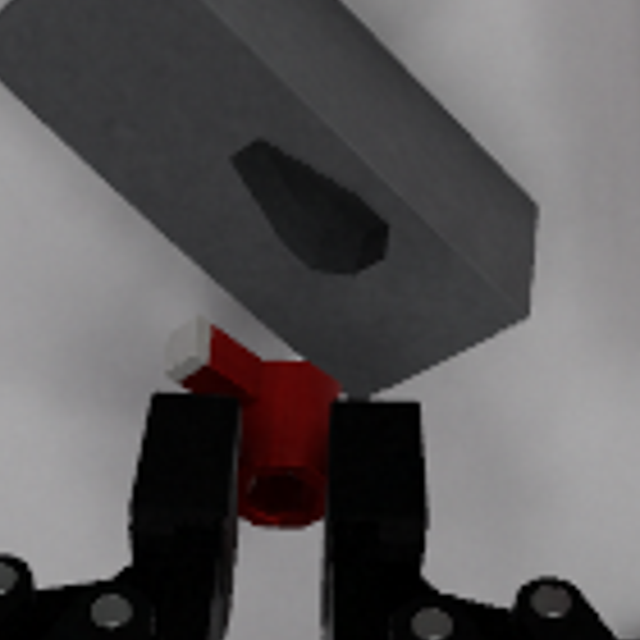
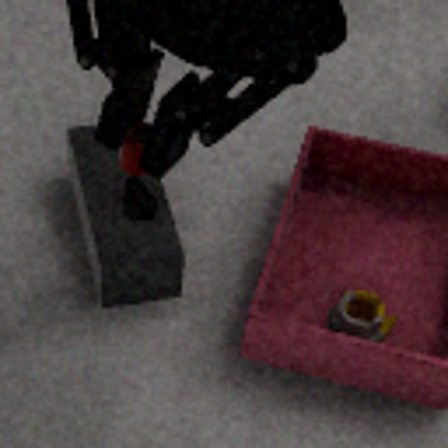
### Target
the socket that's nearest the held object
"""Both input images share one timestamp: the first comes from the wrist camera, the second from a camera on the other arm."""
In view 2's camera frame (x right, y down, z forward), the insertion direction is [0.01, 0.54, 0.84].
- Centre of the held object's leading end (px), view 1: [255, 373]
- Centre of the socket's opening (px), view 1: [307, 209]
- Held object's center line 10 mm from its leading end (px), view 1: [249, 444]
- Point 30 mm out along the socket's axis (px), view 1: [249, 384]
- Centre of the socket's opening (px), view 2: [137, 198]
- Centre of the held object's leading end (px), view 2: [133, 151]
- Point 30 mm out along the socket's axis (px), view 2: [139, 137]
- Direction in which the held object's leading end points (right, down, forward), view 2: [-0.13, 0.44, 0.89]
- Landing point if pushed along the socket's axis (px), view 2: [132, 203]
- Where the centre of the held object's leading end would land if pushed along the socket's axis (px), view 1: [303, 228]
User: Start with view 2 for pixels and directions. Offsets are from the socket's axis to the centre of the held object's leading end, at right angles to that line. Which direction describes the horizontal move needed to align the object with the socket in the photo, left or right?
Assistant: Right
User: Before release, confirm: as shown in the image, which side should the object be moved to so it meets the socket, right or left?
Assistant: Right
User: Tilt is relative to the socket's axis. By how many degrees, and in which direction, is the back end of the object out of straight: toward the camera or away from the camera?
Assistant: 6°, toward the camera
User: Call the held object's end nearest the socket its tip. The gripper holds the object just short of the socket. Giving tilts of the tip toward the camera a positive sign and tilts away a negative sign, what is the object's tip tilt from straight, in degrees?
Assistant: -6°
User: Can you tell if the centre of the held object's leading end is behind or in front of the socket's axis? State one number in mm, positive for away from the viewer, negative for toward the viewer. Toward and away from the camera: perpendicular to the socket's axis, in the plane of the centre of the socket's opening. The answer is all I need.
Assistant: -2.5
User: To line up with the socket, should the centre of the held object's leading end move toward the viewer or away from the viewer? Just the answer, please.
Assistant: Away
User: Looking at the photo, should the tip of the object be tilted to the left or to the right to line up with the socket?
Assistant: To the right.
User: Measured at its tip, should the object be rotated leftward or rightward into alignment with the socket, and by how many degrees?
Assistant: Rightward, 8°
